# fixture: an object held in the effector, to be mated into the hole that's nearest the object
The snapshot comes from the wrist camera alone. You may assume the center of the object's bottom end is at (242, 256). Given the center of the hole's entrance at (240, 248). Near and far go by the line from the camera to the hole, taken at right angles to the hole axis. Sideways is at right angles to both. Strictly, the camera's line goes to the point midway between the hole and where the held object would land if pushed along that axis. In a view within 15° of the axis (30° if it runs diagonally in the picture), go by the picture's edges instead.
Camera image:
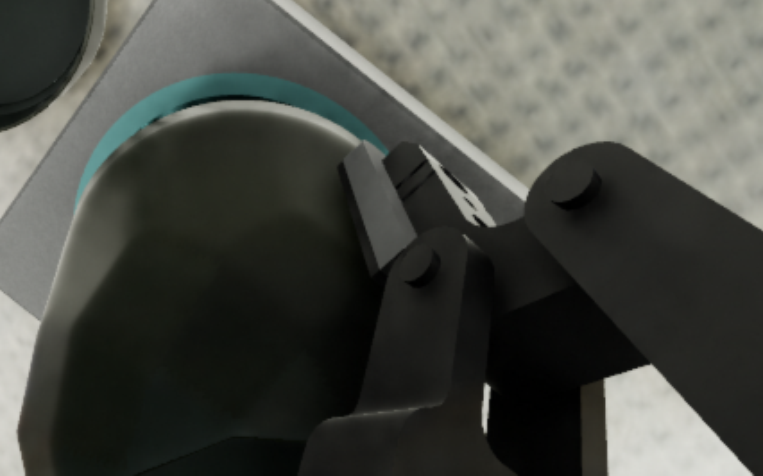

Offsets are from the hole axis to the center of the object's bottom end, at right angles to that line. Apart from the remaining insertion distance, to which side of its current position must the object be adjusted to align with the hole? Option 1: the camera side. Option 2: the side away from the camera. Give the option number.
2
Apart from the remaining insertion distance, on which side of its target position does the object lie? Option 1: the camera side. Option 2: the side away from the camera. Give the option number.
1
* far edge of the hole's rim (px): (190, 372)
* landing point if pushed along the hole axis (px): (252, 232)
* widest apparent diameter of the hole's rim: 313 px
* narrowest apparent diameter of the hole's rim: 284 px
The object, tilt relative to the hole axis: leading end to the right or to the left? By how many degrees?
15° left
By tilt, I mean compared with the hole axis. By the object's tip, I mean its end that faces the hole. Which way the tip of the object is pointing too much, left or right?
It points too much to the left.
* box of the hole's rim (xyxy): [93, 95, 400, 386]
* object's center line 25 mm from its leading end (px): (246, 337)
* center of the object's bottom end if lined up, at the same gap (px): (230, 274)
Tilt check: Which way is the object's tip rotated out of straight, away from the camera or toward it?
The tip is rotated 6° toward the camera.
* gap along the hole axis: 13.9 mm
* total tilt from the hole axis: 16°
